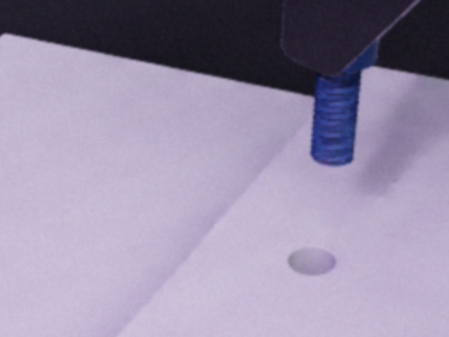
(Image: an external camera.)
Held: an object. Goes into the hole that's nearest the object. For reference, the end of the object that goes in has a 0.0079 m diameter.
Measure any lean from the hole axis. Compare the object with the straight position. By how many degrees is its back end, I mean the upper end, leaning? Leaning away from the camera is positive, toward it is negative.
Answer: +6°
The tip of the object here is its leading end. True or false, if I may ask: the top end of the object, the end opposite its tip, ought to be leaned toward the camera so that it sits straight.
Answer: True
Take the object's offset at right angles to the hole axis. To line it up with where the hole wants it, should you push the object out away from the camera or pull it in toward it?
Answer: Pull in
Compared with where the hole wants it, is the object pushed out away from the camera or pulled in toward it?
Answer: Pushed out
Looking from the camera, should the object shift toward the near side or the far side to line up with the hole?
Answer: Near side
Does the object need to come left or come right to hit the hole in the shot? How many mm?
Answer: Left, 3 mm
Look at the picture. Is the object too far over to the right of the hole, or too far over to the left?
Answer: right
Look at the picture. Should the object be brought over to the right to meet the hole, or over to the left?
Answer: left
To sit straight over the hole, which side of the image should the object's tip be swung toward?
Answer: Right
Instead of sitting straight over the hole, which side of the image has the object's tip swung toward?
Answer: Left
